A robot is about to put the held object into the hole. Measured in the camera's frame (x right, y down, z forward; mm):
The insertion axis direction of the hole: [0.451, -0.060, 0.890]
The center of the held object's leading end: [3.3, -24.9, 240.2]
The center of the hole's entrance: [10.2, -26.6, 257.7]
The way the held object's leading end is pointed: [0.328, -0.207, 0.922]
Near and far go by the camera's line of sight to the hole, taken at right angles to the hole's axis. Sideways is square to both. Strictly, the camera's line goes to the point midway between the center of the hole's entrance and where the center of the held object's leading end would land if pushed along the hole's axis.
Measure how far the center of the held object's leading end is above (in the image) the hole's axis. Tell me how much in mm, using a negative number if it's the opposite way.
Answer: -0.4
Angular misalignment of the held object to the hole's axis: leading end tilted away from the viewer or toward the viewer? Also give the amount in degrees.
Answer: away, 8 degrees
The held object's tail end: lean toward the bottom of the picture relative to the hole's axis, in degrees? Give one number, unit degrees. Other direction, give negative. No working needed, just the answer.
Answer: 8
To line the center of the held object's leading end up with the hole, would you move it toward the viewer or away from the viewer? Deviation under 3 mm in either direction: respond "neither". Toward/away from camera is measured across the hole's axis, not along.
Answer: neither
